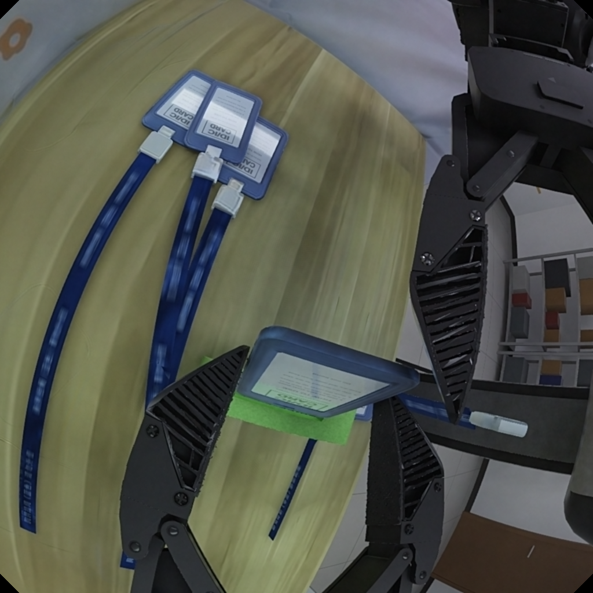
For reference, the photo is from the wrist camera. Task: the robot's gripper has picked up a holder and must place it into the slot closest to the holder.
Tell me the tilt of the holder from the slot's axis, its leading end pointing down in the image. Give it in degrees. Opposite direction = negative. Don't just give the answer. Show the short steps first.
Leading end at x=281, y=404
50 mm back along its center line: x=303, y=390
If it were straight, that would be at x=296, y=420
The difference has a component of 28.7 px up in the image
At about 1.78 px/mm, that's 28.7 / 1.78 = 16.1 mm
Its tail end leans asin(16.1 / 50) = 19° that way, so its leading end points down in the image
=> 19
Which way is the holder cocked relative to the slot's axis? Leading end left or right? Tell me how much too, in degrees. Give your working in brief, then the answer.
Leading end at x=281, y=404
50 mm back along its center line: x=303, y=390
If it were straight, that would be at x=296, y=420
The difference has a component of 8.3 px right
At about 1.82 px/mm, that's 8.3 / 1.82 = 4.6 mm
Its tail end leans asin(4.6 / 50) = 5° that way, so its leading end points left
=> Left, 5°
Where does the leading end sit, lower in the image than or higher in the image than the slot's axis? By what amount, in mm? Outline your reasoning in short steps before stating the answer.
Leading end at x=281, y=404, slot at x=277, y=402
Gap along the axis ≈ 4.2 mm
Pushed straight in, it lands at x=281, y=403
Its miss has a component of 0.6 px down in the image
Scale that way ≈ 1.34 px/mm
Offset = 0.6 / 1.34 = 0.4 mm
=> Lower, 0.4 mm
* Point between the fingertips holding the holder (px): x=320, y=358
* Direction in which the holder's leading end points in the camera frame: [-0.28, 0.50, 0.82]
